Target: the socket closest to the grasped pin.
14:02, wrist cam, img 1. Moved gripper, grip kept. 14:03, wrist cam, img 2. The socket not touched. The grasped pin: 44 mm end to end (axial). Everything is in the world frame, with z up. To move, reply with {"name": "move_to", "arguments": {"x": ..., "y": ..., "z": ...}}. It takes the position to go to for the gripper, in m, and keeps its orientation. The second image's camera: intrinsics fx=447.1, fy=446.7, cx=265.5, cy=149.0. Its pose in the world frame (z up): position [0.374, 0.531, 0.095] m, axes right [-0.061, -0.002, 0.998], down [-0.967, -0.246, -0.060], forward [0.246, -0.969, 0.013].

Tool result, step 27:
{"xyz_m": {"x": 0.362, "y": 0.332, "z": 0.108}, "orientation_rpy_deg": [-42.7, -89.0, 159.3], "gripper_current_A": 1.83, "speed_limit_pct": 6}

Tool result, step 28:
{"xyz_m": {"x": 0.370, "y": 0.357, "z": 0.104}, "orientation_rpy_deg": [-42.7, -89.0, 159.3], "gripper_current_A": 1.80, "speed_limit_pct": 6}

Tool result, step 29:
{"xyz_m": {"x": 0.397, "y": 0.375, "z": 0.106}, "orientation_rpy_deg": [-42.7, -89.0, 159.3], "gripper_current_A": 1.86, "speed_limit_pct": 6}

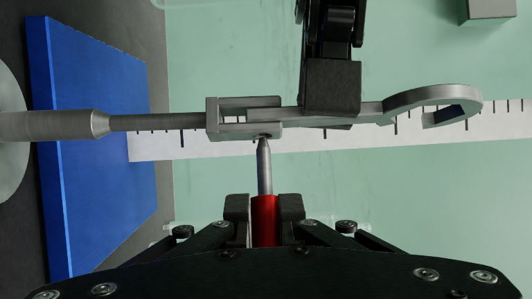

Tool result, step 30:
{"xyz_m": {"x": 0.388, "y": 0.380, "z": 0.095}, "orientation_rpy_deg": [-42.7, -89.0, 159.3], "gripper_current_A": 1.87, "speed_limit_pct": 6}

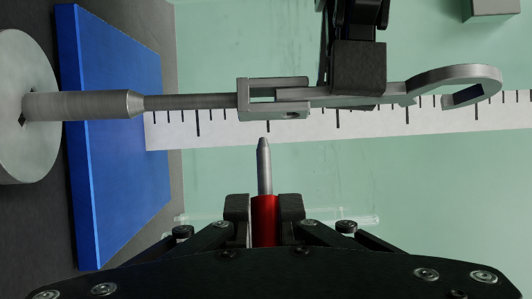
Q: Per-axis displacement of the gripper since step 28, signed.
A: {"x": 0.018, "y": 0.023, "z": -0.009}
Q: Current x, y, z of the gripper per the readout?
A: {"x": 0.388, "y": 0.380, "z": 0.095}
